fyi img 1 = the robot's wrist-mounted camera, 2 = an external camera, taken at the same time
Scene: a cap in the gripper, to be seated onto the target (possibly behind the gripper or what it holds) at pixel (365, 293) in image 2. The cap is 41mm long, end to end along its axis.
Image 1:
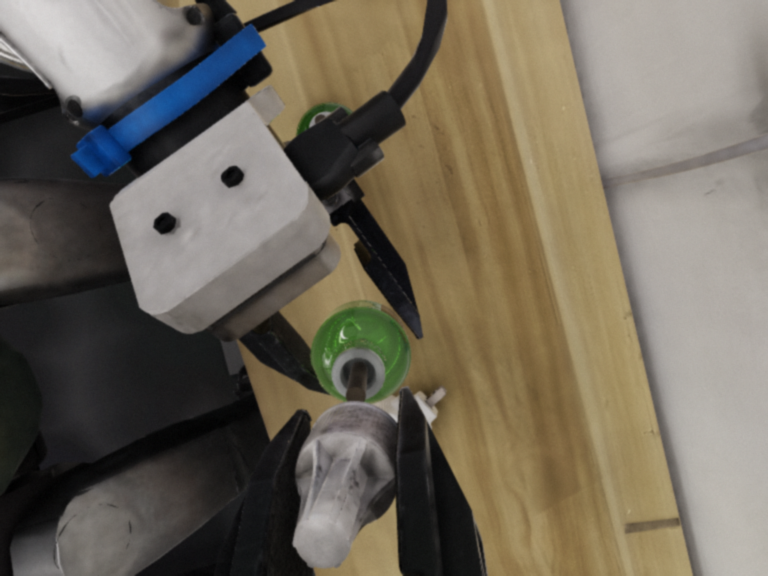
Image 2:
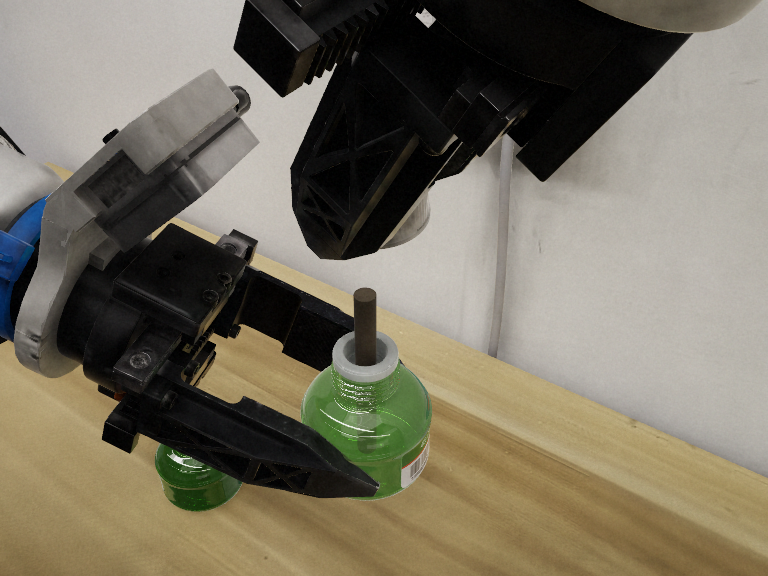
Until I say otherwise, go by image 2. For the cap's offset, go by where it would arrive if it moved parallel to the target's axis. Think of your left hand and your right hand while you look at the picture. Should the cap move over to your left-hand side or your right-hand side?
It should move over to the left-hand side.
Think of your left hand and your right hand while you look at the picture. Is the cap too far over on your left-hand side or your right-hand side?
It's too far over on the right-hand side.
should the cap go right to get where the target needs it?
no
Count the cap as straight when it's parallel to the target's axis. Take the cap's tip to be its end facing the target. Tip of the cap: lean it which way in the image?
Left
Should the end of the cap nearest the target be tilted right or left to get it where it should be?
left
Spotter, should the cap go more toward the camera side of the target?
No
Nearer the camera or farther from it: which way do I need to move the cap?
Farther from it.
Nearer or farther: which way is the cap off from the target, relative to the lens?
Nearer
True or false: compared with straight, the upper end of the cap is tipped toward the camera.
True
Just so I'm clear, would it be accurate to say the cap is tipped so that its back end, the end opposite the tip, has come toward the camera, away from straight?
Yes
